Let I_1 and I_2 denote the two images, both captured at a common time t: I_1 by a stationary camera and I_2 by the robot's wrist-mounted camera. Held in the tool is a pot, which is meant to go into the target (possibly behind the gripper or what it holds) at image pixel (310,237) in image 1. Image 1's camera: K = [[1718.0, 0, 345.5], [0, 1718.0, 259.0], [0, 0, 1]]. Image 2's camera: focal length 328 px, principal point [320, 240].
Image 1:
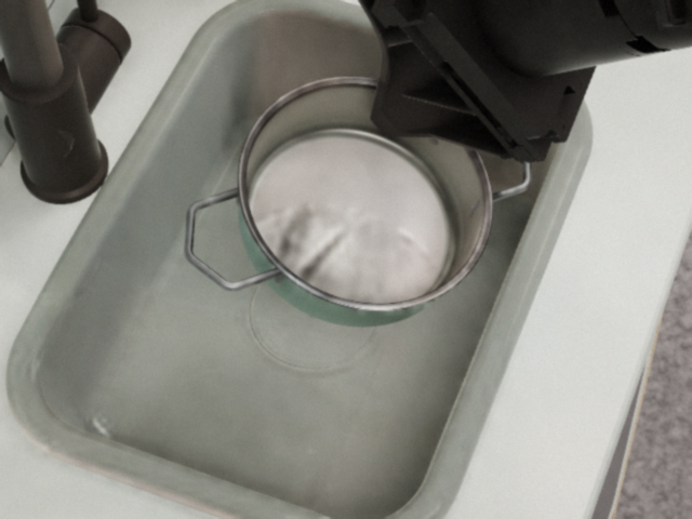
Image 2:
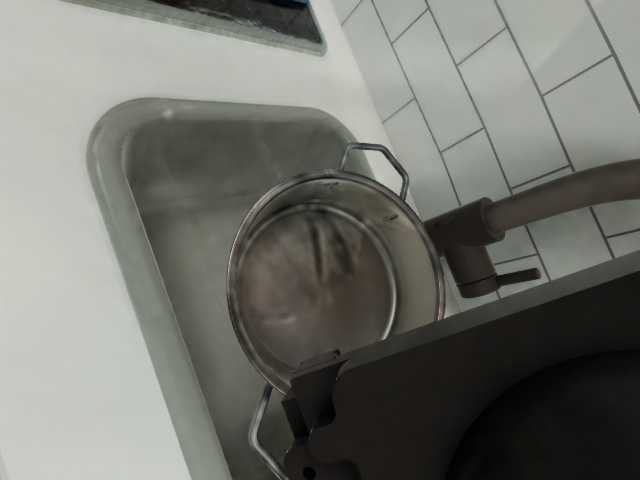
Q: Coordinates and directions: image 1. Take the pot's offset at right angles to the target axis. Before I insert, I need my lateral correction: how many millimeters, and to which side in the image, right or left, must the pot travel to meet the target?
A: 15.8 mm, left

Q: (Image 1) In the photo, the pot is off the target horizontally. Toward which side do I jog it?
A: The left side

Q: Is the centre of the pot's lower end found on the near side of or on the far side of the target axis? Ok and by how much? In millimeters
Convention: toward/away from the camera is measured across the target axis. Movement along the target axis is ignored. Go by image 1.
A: near side, 10.9 mm

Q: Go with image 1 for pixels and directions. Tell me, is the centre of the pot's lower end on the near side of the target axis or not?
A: yes

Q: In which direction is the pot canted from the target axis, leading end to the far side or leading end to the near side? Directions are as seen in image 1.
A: far side

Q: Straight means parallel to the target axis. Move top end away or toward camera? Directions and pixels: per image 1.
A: away

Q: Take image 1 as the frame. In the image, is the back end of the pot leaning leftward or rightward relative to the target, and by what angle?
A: Rightward, 14.0°

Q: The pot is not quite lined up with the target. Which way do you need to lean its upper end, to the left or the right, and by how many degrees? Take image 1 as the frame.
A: To the left, 14.0°

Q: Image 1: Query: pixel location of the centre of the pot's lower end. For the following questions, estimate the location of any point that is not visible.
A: [349, 225]

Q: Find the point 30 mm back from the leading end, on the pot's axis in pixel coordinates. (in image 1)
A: [367, 190]

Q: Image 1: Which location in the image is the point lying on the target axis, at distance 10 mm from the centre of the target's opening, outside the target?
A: [309, 223]

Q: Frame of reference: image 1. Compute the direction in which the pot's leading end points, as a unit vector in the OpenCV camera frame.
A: [-0.22, 0.43, 0.88]

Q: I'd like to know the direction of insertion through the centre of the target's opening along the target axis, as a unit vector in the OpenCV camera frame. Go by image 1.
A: [0.03, 0.54, 0.84]

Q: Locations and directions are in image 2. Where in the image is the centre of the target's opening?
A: [322, 289]

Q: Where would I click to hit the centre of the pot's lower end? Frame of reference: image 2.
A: [321, 288]

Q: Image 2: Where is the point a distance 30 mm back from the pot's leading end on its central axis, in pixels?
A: [350, 280]

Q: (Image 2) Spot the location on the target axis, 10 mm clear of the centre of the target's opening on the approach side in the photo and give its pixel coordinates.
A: [333, 286]

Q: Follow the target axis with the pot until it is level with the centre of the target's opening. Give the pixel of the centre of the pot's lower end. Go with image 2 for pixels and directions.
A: [296, 296]

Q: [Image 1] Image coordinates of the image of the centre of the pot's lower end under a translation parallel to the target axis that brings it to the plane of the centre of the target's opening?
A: [351, 257]
